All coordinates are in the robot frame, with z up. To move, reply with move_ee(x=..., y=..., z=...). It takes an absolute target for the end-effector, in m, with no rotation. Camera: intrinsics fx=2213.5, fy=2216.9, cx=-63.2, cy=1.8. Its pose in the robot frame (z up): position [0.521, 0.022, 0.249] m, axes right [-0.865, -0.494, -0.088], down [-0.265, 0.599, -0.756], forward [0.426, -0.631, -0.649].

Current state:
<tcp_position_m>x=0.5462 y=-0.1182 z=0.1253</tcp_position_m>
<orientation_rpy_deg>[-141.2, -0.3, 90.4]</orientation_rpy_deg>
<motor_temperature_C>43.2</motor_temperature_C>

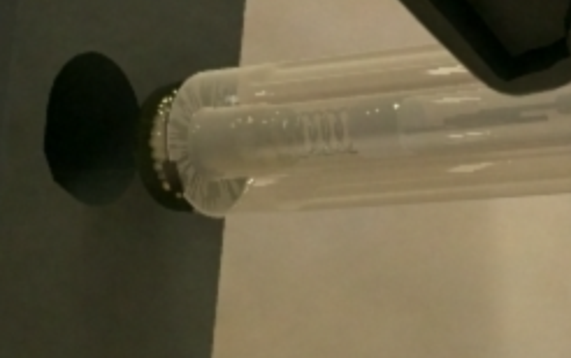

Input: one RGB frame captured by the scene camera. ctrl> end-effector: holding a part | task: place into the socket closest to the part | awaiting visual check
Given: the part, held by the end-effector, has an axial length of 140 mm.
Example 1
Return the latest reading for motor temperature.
43.2 C
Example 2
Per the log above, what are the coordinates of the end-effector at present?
x=0.5462 y=-0.1182 z=0.1253
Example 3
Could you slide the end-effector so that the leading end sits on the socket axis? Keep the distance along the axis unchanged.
move_ee(x=0.5480, y=-0.1164, z=0.1291)
